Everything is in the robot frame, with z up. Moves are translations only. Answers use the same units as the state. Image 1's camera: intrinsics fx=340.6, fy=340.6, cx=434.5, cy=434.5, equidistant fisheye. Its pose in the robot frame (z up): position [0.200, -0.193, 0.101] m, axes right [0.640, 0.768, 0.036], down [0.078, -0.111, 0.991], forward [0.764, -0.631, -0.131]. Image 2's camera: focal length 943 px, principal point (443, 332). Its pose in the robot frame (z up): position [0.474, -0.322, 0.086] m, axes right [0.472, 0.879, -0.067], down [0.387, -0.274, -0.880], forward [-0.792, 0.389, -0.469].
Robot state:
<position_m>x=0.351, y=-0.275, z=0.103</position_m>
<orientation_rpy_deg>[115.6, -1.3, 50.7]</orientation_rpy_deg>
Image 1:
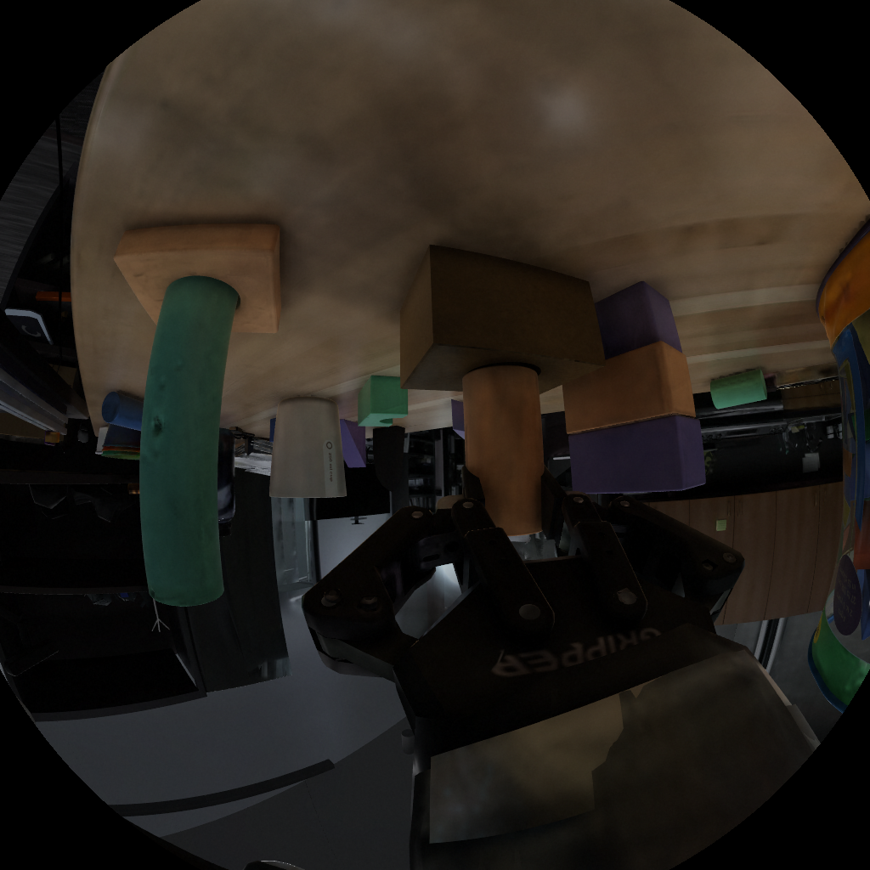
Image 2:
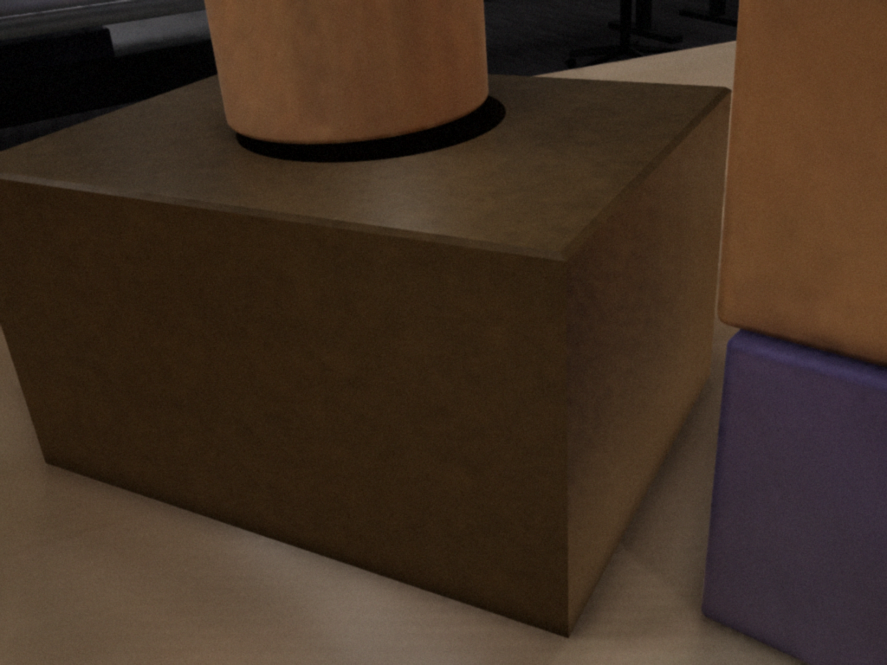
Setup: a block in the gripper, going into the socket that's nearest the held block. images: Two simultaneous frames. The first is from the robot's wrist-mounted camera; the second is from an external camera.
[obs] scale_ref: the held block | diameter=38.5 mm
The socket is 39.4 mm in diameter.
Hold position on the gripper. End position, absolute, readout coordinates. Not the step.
x=0.351, y=-0.275, z=0.103
